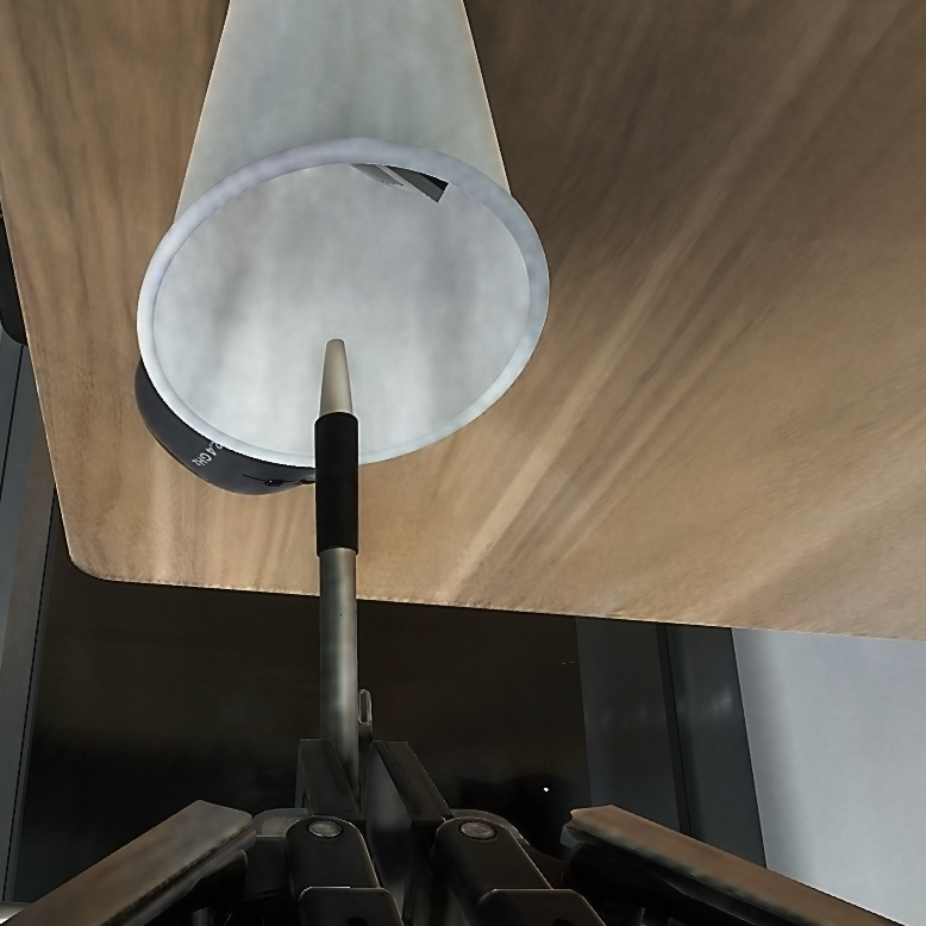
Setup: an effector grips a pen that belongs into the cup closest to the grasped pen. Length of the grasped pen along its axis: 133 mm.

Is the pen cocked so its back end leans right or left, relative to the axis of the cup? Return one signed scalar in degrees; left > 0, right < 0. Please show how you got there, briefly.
Leading end at (335, 344)
50 mm back along its center line: (337, 560)
If it were straight, that would be at (333, 540)
The difference has a component of 4.2 px right
At about 4.82 px/mm, that's 4.2 / 4.82 = 0.9 mm
Its back end leans asin(0.9 / 50) = 1° that way, so its leading end points left
Answer: -1
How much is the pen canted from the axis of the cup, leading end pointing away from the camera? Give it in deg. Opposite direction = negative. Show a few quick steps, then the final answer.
Leading end at (335, 344)
50 mm back along its center line: (337, 560)
If it were straight, that would be at (333, 540)
The difference has a component of 23.8 px away from the camera
At about 2.53 px/mm, that's 23.8 / 2.53 = 9.4 mm
Its back end leans asin(9.4 / 50) = 11° that way, so its leading end points toward the camera
Answer: -11
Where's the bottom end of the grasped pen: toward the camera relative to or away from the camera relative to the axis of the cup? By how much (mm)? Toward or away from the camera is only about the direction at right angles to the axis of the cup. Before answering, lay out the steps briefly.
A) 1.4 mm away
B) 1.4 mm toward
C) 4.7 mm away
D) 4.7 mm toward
Leading end at (335, 344), cup at (334, 345)
Gap along the axis ≈ 1.1 mm
Pushed straight in, it lands at (335, 340)
Its miss has a component of 4.7 px toward the camera
Scale that way ≈ 3.44 px/mm
Offset = 4.7 / 3.44 = 1.4 mm
Answer: B
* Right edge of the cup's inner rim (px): (528, 331)
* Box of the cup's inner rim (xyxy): [154, 166, 531, 461]
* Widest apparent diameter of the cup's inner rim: 381 px
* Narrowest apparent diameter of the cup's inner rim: 292 px
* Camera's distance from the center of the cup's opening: 21.0 cm
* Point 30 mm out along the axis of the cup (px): (333, 458)
